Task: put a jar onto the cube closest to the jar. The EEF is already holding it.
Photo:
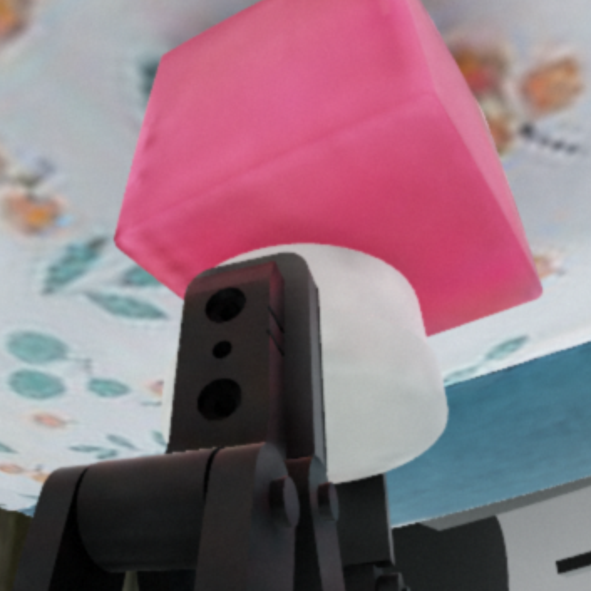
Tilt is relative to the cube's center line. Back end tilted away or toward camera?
toward

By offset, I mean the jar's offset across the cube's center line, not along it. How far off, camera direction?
10.2 mm too far from the camera.

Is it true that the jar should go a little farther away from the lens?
No

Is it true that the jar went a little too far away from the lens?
Yes

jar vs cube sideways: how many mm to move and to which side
10.9 mm, right

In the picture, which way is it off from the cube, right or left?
left

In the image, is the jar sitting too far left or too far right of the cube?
Left
